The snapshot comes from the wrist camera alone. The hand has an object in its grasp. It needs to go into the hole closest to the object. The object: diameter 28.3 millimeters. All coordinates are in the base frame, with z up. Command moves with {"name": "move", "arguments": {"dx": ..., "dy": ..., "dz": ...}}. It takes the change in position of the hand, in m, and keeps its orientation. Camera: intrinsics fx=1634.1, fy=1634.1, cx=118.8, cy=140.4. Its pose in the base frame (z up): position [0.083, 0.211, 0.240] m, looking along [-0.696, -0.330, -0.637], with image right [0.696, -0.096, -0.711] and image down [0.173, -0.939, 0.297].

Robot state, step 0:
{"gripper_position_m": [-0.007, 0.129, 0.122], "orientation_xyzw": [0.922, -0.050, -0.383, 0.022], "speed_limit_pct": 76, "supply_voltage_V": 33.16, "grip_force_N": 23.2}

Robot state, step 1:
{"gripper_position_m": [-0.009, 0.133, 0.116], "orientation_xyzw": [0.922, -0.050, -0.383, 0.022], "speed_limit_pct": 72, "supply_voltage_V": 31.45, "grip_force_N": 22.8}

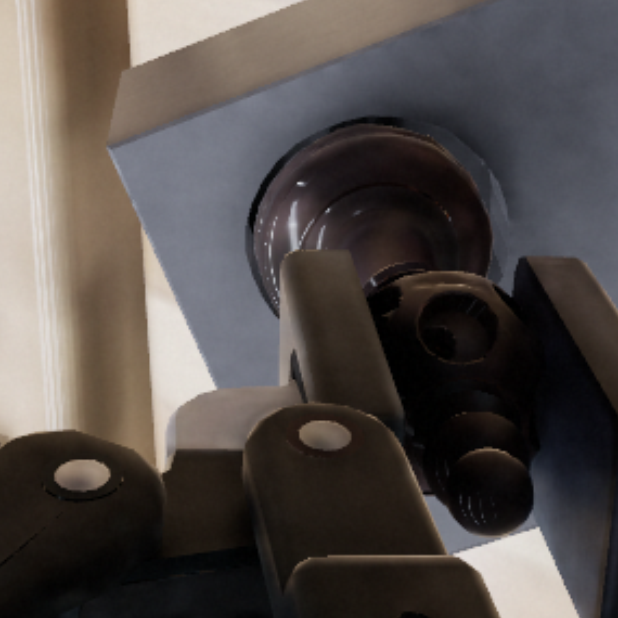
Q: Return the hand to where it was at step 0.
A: {"name": "move", "arguments": {"dx": 0.002, "dy": -0.004, "dz": 0.006}}
